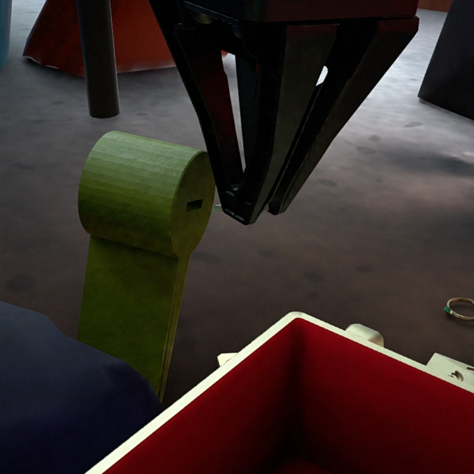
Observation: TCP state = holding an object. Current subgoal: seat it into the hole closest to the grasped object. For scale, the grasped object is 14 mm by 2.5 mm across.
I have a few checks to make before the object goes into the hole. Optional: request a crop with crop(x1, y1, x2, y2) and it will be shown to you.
crop(170, 140, 310, 280)
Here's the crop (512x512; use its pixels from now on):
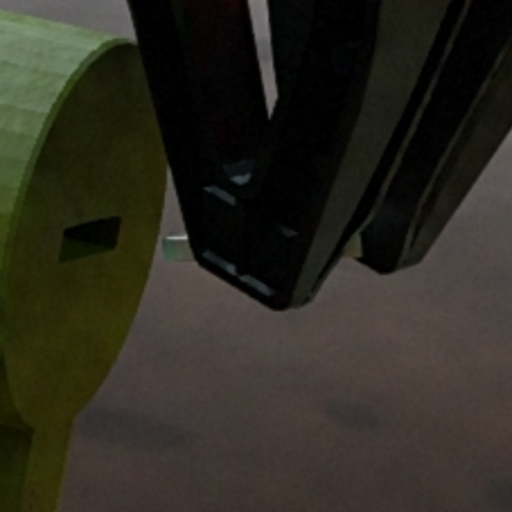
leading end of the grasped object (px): (166, 246)
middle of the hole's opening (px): (90, 238)
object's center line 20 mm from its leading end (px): (365, 242)
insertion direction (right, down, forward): [-0.93, -0.24, 0.29]
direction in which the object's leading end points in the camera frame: [-0.97, 0.01, 0.25]
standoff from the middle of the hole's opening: 7.2 mm
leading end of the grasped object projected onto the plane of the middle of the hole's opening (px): (99, 230)
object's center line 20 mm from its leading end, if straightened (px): (357, 293)

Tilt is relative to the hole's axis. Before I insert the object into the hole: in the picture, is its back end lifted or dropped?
Lifted

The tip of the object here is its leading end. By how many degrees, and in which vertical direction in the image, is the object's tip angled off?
14.4° down

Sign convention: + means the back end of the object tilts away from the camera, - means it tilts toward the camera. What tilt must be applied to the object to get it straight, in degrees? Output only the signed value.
-2.2

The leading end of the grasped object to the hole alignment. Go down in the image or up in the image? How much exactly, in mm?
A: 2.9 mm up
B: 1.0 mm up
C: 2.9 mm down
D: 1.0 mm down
D

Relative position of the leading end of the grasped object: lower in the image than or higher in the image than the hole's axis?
higher

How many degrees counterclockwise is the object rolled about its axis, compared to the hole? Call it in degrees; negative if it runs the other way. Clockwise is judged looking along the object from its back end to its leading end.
6.2

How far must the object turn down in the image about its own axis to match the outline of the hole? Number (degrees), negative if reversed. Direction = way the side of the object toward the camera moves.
-6.2

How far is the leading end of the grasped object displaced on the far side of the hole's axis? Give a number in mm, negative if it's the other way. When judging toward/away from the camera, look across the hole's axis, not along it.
1.8
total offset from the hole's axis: 2.0 mm
